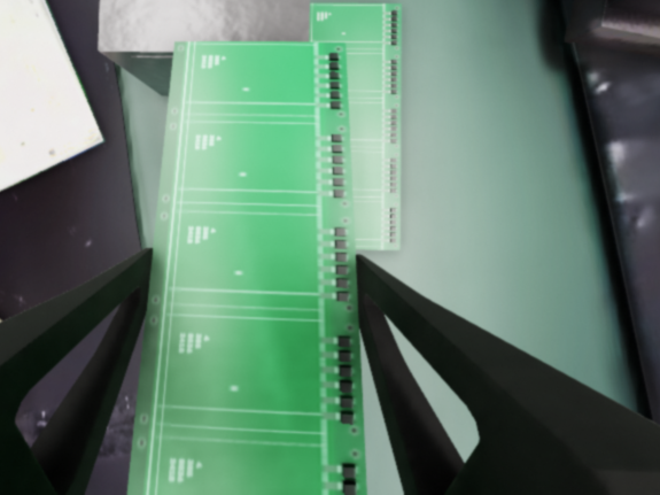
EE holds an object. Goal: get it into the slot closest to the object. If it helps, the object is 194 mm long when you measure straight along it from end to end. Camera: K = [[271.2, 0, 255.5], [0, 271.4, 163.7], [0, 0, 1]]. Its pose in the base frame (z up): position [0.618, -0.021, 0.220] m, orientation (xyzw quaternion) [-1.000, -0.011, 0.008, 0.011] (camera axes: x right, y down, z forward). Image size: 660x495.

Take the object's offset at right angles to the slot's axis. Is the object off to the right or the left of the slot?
It's off to the right.
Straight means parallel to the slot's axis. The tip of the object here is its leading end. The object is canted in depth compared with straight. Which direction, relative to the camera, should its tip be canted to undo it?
Toward the camera
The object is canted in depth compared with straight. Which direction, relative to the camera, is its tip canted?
Away from the camera
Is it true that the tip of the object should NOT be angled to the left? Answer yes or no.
no
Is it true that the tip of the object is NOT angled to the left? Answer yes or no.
yes
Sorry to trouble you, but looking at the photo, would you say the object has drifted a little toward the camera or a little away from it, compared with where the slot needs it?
toward
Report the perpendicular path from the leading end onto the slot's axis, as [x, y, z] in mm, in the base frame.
[-30.7, 0.0, -20.1]
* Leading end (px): [259, 42]
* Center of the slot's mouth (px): [203, 57]
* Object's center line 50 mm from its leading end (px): [256, 144]
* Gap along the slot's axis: 0.11 cm
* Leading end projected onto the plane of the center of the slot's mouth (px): [259, 40]
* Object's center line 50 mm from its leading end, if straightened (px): [256, 148]
